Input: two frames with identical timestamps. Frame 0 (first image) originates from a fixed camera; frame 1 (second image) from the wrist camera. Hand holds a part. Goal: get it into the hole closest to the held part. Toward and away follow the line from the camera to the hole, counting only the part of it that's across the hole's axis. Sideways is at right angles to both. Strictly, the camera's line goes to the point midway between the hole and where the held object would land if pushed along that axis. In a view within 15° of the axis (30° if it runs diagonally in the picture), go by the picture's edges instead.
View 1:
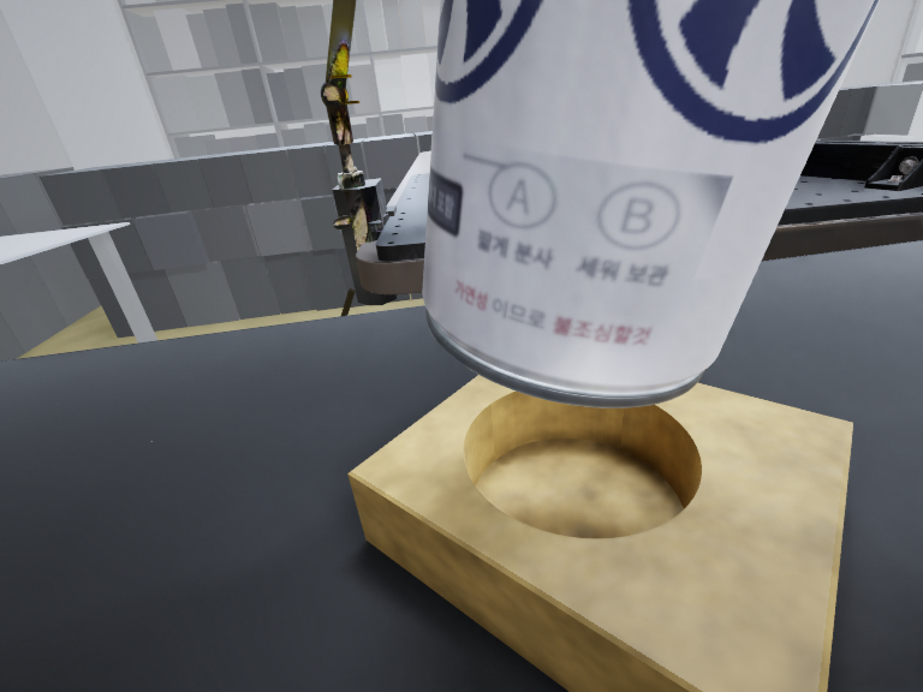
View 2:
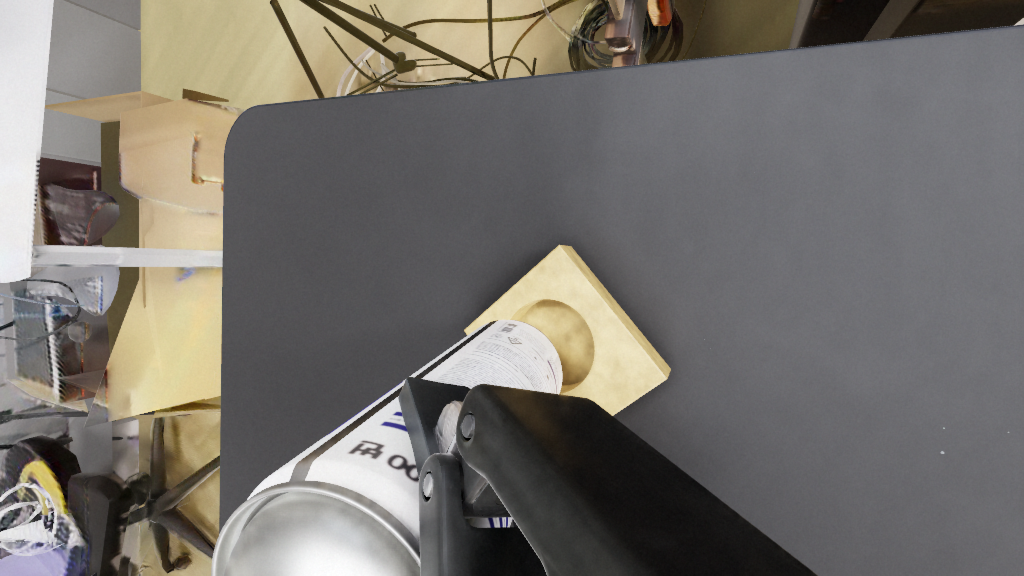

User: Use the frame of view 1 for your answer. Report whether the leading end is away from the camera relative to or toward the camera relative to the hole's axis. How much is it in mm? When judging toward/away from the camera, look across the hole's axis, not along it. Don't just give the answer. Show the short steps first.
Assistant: View 1: leading end at [559, 326], hole at [575, 443]
View 2: leading end at [511, 369], hole at [547, 346]
Let g be the gap along the axis, d the offset away from view 1's camera, and s the offset to the right in view 1
s ≈ -4.3 mm
In view 1 it looks 24.7 mm out along the axis: 0.77 g + 0.64 d + 0.01 s = 24.7
In view 2 it looks 24.2 mm out along the axis: 0.38 g - 0.74 d - 0.56 s = 24.2
Solving: g = 39.7 mm, d = -9.1 mm
So: Toward, 9.1 mm

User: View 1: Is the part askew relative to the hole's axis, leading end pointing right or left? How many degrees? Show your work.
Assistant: Leading end at [559, 326]
50 mm back along its center line: [624, 54]
If it were straight, that would be at [562, 55]
The difference has a component of 62.9 px right
At about 6.38 px/mm, that's 62.9 / 6.38 = 9.9 mm
Its rear end leans asin(9.9 / 50) = 11° that way, so its leading end points left
So: Left, 11°
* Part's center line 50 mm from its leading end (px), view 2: [485, 402]
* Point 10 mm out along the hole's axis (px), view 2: [541, 349]
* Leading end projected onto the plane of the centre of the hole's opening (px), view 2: [536, 356]
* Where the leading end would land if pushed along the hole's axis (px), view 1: [558, 465]

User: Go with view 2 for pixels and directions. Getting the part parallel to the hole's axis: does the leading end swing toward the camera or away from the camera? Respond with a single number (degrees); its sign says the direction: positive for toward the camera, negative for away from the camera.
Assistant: 7

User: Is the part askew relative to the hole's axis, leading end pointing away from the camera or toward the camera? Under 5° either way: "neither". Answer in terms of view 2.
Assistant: Away
